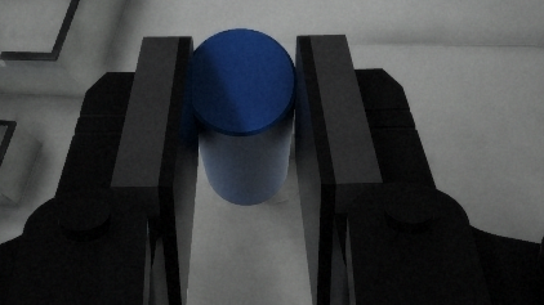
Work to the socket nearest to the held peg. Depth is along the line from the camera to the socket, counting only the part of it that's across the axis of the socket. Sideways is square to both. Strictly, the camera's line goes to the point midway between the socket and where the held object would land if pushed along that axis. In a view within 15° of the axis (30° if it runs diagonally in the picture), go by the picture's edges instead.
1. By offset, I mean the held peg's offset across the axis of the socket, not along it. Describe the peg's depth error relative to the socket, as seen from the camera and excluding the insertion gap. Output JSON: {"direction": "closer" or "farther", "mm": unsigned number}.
{"direction": "closer", "mm": 7.6}
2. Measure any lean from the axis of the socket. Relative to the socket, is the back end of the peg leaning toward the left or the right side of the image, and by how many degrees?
Toward the right side, 9 degrees
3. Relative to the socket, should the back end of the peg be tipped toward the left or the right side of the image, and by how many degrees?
Toward the left side, 9 degrees
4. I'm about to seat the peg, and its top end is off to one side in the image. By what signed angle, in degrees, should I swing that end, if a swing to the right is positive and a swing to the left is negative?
-9°
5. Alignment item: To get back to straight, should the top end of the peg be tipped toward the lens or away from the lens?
The top end should be tipped 22° away from the lens.
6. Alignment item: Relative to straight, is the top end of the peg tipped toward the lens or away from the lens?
The top end is tipped 22° toward the lens.
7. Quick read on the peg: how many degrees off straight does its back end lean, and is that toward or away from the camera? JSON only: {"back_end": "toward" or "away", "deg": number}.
{"back_end": "toward", "deg": 22}
